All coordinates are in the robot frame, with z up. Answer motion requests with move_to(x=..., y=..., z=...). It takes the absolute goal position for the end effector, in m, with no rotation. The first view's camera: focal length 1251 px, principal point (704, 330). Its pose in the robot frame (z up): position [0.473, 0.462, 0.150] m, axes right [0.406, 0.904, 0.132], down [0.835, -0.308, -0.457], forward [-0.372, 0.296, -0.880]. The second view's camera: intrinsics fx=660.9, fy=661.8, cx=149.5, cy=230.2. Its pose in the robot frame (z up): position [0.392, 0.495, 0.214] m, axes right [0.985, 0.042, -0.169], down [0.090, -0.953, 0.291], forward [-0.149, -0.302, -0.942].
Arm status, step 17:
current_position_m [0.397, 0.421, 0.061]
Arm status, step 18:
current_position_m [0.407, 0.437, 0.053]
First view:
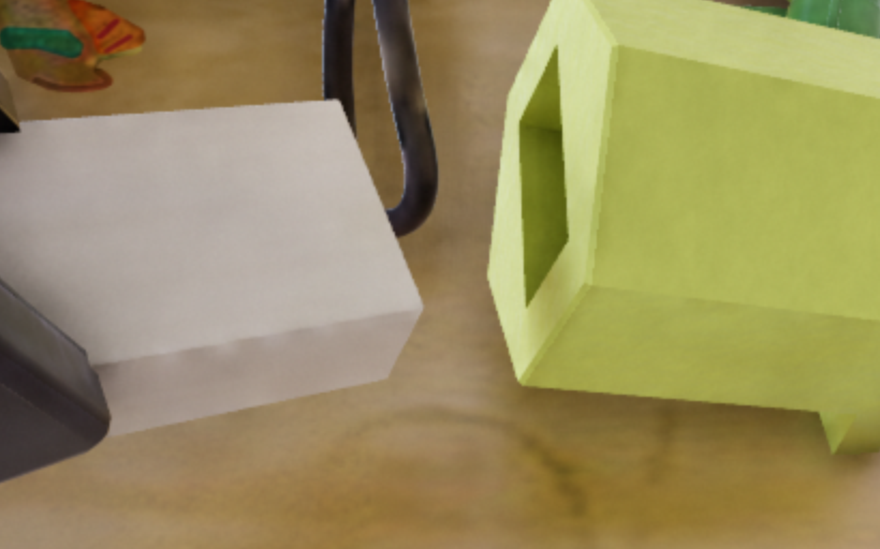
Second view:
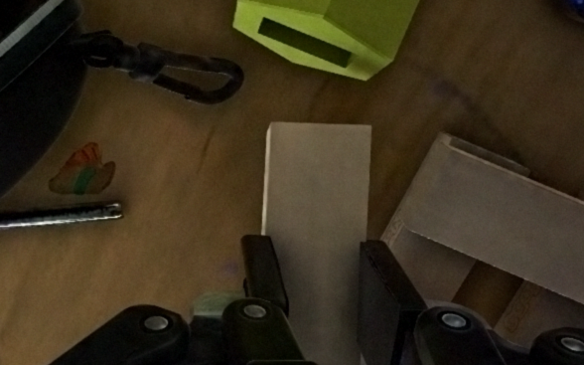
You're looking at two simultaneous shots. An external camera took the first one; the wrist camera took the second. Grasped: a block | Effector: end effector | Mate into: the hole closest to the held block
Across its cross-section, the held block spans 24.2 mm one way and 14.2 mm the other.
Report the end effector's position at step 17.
[0.397, 0.421, 0.061]

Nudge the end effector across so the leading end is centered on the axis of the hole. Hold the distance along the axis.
move_to(x=0.397, y=0.440, z=0.053)
